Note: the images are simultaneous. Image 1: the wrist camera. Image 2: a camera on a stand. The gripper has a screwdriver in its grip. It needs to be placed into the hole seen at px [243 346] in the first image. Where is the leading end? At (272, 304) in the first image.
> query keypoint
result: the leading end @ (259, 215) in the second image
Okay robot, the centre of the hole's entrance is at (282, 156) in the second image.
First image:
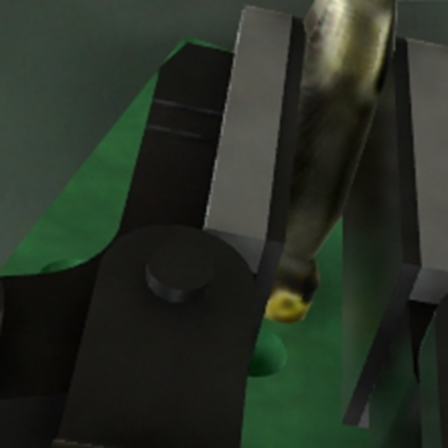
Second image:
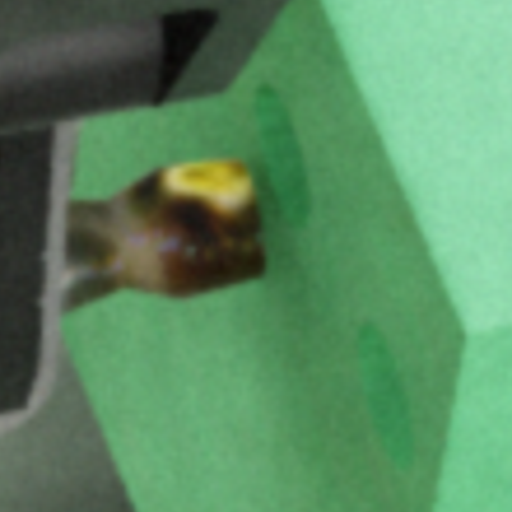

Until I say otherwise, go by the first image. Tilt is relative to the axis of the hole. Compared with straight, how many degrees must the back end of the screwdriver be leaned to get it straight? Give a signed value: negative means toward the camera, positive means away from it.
+2°
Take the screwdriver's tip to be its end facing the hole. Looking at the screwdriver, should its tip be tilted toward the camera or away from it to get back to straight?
toward
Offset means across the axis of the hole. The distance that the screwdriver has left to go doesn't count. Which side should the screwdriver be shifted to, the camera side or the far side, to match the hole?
The camera side, 8 mm.
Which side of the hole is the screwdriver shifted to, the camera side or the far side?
The far side, 8 mm.
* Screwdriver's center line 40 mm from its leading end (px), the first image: (348, 41)
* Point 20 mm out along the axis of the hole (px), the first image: (276, 221)
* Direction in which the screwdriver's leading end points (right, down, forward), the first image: [-0.22, 0.74, 0.64]
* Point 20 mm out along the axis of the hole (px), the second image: (5, 218)
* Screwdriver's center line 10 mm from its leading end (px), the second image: (122, 242)
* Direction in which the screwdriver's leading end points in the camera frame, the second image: [0.93, -0.17, 0.32]
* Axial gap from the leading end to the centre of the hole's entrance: 0 mm
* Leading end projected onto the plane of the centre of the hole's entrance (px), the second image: (265, 214)
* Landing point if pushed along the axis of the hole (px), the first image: (271, 307)
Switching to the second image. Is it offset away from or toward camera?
Away
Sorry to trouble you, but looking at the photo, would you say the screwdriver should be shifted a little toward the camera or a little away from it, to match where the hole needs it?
toward
